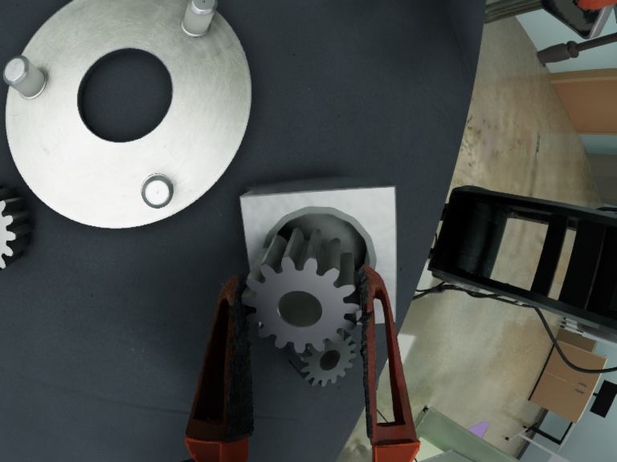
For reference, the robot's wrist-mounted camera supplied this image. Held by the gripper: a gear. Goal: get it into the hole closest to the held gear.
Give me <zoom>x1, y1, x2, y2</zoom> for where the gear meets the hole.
<zoom>220, 150, 440, 370</zoom>
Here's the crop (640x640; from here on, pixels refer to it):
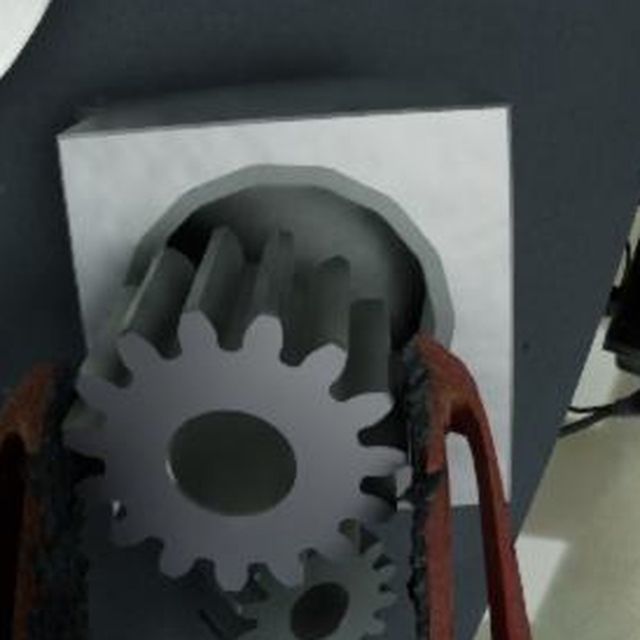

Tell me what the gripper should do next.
Tilt the gear's tail end 7 degrees nearer to the camera, pivoting on its leading end. Shift the gear 3.9 mm to the right and 4.3 mm nearer to the camera. Then slide it straight in.

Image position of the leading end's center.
x=252, y=363

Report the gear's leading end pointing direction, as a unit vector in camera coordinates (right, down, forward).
[0.10, -0.36, 0.93]

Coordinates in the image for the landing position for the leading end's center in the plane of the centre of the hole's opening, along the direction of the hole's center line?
x=254, y=352

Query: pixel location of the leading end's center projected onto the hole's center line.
x=283, y=340

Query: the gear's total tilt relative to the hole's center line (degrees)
7
